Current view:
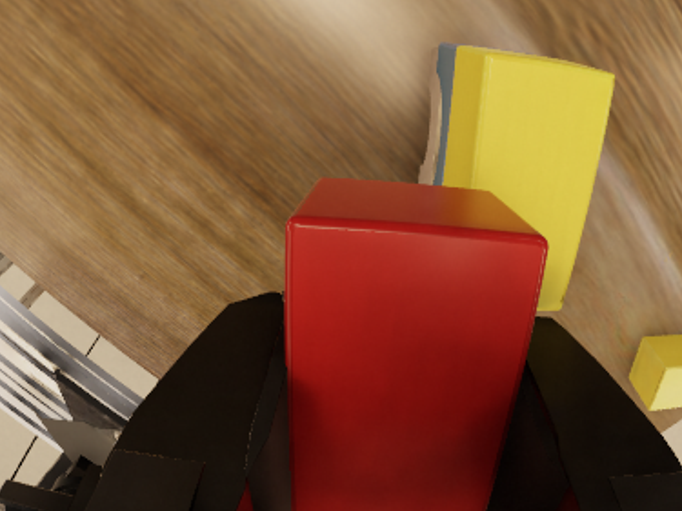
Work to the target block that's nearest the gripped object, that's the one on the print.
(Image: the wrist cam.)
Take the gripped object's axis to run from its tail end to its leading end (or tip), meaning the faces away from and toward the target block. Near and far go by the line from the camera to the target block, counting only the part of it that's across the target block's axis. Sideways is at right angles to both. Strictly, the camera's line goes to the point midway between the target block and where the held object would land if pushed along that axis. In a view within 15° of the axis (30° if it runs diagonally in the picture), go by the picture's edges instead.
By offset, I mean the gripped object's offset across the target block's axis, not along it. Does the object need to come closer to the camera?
Yes.

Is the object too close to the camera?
No.

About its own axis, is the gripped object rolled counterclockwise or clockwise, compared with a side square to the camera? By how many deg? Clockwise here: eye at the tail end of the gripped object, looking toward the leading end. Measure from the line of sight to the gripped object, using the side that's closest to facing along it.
clockwise, 8°

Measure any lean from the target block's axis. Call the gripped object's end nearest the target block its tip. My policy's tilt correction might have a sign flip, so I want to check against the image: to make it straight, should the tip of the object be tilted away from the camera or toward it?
The tip should be tilted toward the camera.

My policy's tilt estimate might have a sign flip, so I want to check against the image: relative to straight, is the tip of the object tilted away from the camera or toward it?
The tip is tilted away from the camera.

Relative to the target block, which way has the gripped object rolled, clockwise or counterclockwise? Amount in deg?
clockwise, 1°

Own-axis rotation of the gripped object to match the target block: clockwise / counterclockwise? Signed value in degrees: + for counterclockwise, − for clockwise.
1
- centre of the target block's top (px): (533, 197)
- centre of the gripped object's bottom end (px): (391, 343)
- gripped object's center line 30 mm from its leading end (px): (397, 443)
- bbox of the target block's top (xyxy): [450, 50, 618, 314]
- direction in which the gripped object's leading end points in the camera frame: [-0.01, -0.40, 0.92]
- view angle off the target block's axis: 28°
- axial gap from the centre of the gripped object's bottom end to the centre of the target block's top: 23.9 mm
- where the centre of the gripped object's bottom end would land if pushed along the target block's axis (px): (384, 282)
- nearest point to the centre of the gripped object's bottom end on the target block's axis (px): (574, 243)
